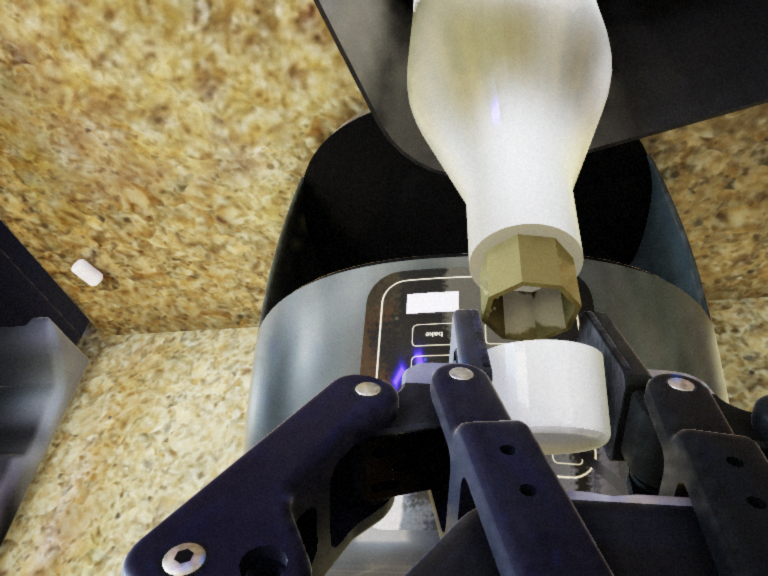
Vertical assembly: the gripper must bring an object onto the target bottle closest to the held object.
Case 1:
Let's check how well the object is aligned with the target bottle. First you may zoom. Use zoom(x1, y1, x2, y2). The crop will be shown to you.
zoom(420, 250, 660, 490)
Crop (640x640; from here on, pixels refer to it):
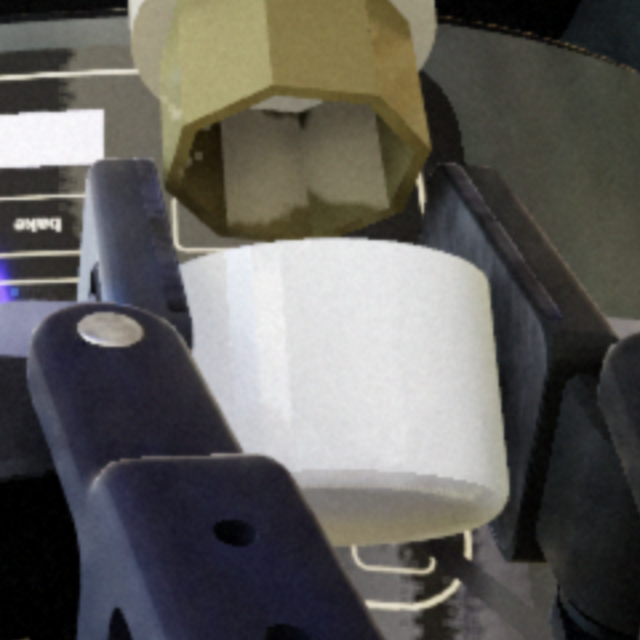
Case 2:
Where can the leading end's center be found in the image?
(312, 298)
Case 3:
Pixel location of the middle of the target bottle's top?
(295, 169)
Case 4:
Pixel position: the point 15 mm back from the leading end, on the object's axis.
(324, 460)
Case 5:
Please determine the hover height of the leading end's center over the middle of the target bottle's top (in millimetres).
13.2 mm
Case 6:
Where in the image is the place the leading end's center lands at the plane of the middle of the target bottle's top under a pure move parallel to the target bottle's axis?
(300, 186)
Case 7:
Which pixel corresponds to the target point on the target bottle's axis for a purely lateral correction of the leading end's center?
(307, 281)
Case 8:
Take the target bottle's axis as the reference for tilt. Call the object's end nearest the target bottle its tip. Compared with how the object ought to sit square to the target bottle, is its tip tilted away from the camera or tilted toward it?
Toward it
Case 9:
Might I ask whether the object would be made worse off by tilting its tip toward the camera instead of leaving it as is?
Yes
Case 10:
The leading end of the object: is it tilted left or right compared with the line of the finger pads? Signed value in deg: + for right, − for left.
-1
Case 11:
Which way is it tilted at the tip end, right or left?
right
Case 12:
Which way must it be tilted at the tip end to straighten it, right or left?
left
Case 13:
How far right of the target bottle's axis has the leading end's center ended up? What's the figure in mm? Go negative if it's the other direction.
0.3
